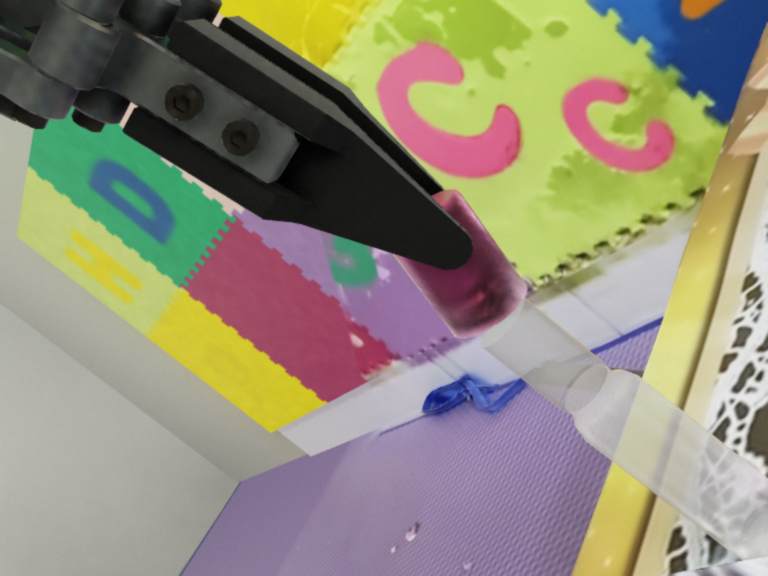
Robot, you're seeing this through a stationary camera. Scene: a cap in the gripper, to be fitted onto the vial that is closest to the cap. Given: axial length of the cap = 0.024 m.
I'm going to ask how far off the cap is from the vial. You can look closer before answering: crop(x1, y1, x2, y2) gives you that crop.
crop(420, 260, 540, 380)
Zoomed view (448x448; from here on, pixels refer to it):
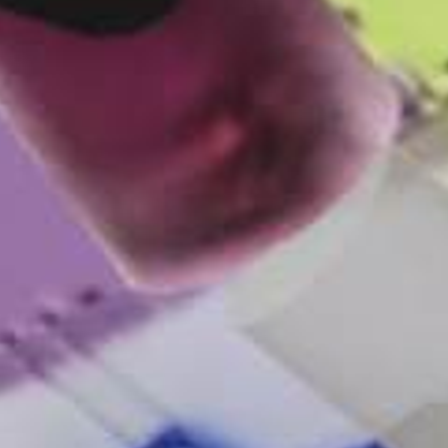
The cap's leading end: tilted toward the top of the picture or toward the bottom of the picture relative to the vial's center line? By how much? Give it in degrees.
14 degrees down
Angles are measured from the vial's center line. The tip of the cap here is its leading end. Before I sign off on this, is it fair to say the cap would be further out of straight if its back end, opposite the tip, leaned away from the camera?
No
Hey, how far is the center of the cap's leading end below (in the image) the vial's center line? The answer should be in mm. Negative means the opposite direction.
-0.2
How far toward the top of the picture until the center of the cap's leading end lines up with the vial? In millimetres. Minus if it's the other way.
-0.2
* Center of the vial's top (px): [306, 229]
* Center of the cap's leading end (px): [261, 188]
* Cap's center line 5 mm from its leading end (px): [206, 113]
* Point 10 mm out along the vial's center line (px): [159, 110]
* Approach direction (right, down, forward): [0.77, 0.61, 0.17]
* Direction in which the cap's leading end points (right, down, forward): [0.59, 0.77, 0.25]
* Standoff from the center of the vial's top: 3.2 mm
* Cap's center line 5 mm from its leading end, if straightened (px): [187, 128]
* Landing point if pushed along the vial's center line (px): [307, 225]
